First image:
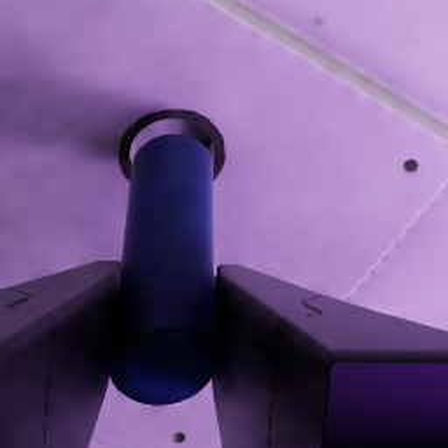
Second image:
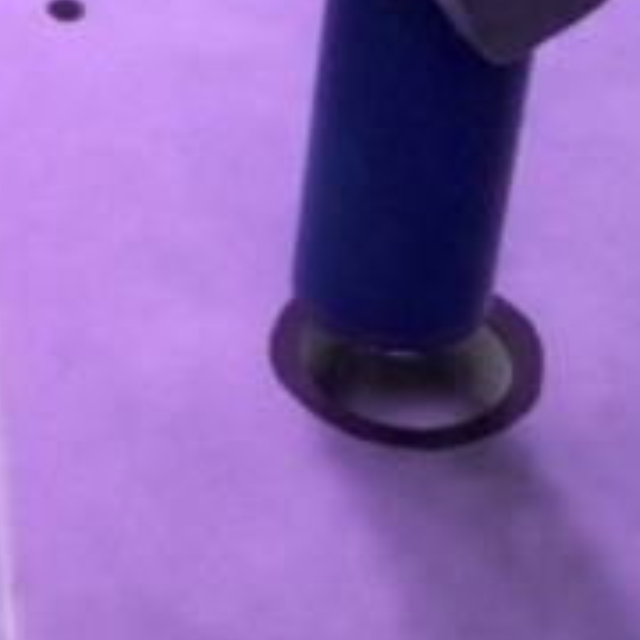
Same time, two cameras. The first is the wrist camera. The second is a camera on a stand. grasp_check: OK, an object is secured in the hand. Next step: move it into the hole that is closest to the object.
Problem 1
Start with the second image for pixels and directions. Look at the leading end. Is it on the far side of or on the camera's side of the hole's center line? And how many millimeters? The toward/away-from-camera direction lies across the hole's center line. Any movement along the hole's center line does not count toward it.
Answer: Camera's side, 1.7 mm
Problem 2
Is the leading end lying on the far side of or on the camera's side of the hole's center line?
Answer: Camera's side
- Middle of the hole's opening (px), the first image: [172, 154]
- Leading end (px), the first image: [172, 166]
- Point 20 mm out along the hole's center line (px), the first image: [168, 218]
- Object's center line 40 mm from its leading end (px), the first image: [165, 322]
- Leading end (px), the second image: [390, 291]
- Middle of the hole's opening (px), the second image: [407, 355]
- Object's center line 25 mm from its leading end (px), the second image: [430, 29]
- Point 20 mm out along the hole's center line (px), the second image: [437, 158]
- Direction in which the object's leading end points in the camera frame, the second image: [-0.15, 0.70, 0.70]
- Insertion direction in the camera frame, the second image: [-0.14, 0.69, 0.71]
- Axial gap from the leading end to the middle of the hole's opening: 7.7 mm
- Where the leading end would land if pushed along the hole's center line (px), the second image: [379, 365]
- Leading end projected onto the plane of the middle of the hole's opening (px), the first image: [174, 143]
